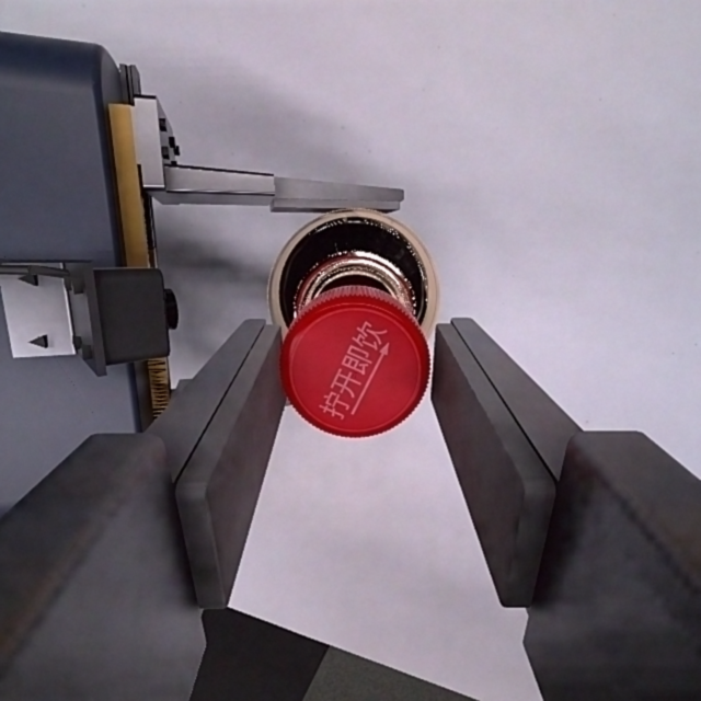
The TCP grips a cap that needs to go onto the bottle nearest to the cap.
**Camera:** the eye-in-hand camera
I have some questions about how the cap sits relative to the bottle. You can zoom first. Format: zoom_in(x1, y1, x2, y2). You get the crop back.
zoom_in(240, 210, 500, 470)
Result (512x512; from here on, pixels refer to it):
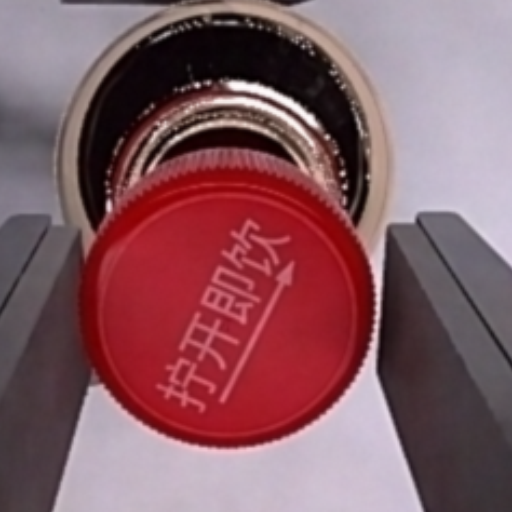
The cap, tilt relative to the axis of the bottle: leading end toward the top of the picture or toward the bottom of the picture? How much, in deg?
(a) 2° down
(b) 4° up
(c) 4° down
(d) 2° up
b
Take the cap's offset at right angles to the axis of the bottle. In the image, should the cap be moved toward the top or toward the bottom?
Top
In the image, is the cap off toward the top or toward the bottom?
Bottom
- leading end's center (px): (226, 282)
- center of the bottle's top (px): (227, 221)
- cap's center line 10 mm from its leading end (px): (227, 311)
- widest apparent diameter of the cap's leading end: 269 px
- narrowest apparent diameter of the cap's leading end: 257 px
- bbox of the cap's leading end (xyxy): [91, 147, 360, 406]
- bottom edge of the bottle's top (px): (227, 327)
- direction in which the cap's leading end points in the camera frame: [0.00, -0.28, 0.96]
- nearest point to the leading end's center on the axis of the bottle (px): (228, 228)
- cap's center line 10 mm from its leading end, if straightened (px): (226, 304)
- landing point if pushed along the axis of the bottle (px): (225, 272)
